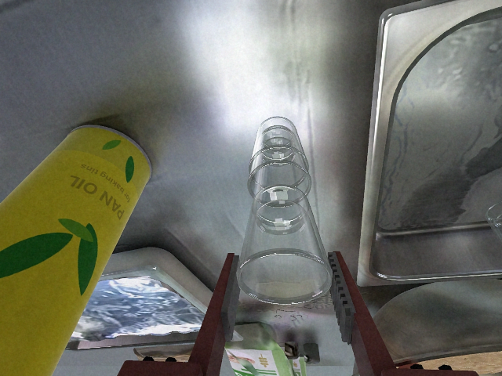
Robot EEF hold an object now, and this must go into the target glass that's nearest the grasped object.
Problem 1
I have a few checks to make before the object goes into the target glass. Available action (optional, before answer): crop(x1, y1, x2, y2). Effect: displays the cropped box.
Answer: crop(140, 110, 380, 350)
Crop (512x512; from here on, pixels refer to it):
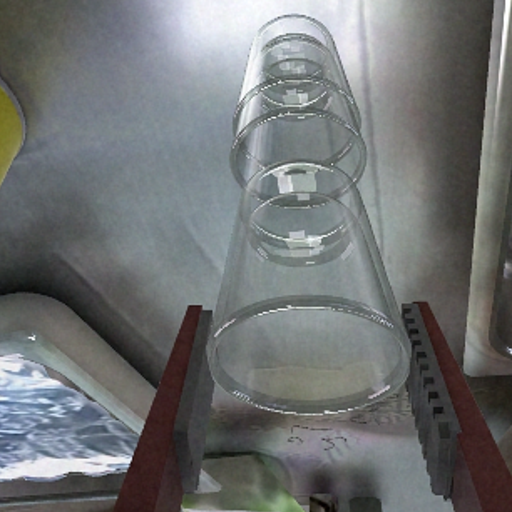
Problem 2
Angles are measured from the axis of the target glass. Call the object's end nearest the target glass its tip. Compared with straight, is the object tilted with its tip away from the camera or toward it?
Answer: It's tilted with its tip away from the camera.
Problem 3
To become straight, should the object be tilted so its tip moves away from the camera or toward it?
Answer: It should be tilted so its tip moves toward the camera.
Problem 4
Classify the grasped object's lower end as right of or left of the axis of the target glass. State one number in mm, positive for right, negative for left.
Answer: 0.0
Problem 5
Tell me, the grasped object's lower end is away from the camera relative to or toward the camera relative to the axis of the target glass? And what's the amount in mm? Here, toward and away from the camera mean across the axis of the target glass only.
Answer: toward, 7.9 mm
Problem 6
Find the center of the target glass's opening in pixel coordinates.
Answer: (297, 164)
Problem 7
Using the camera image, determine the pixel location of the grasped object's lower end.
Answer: (299, 202)
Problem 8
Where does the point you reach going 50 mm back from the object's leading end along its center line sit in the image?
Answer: (306, 331)
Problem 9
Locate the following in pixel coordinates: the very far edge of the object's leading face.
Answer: (301, 243)
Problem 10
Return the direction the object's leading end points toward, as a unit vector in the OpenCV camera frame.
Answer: [0.05, -0.64, 0.77]
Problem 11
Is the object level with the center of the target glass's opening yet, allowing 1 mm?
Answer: no
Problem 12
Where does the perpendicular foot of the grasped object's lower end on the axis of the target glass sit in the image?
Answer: (300, 218)
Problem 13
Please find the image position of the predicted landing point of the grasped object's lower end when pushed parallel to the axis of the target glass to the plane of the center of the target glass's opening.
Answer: (296, 149)
